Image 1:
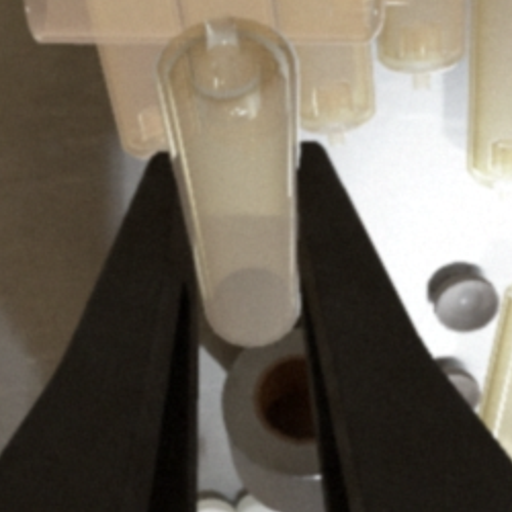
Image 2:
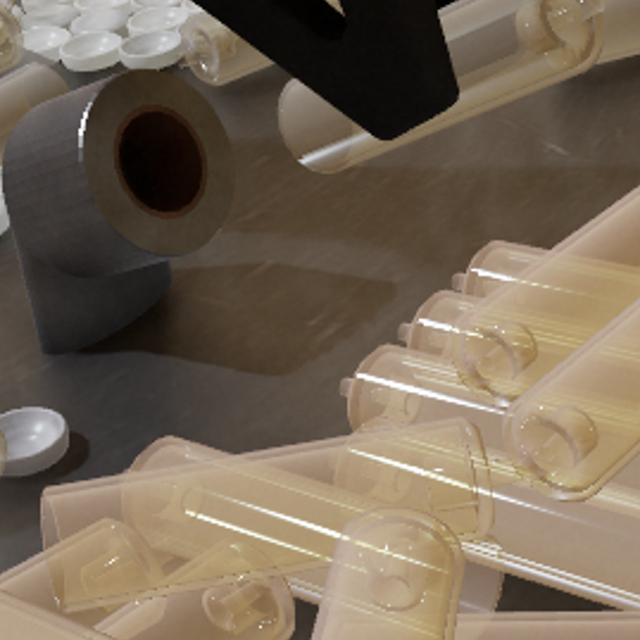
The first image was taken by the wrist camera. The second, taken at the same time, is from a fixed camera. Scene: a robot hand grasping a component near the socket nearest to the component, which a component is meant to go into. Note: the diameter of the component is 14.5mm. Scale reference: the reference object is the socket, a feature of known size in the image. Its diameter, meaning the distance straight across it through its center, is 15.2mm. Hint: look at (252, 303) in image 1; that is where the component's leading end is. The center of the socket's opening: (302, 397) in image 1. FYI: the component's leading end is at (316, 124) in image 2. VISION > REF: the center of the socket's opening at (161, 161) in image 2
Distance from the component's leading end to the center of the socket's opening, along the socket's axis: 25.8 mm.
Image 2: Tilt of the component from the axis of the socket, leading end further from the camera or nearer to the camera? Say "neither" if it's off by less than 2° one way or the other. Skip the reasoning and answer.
neither
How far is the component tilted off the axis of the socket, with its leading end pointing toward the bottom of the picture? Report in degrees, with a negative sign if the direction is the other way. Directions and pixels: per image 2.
4
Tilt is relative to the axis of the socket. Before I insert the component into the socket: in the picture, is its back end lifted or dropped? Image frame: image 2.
Lifted
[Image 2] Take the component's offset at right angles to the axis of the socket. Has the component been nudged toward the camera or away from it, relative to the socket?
Away from it
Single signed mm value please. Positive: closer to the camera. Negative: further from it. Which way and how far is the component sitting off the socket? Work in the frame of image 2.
-7.3
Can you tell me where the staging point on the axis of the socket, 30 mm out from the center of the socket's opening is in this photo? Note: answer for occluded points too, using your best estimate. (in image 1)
(299, 303)
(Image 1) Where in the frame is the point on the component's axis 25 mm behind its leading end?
(241, 206)
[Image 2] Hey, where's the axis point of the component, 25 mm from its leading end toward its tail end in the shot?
(436, 72)
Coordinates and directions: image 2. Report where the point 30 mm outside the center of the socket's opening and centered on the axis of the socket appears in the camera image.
(296, 117)
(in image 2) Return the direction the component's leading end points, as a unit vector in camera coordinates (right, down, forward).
[-0.69, 0.21, 0.69]
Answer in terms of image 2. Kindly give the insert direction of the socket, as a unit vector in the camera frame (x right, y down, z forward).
[-0.72, 0.15, 0.67]
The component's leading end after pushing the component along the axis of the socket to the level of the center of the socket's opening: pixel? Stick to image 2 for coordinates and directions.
(201, 161)
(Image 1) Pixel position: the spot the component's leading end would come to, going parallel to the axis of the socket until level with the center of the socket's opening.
(261, 383)
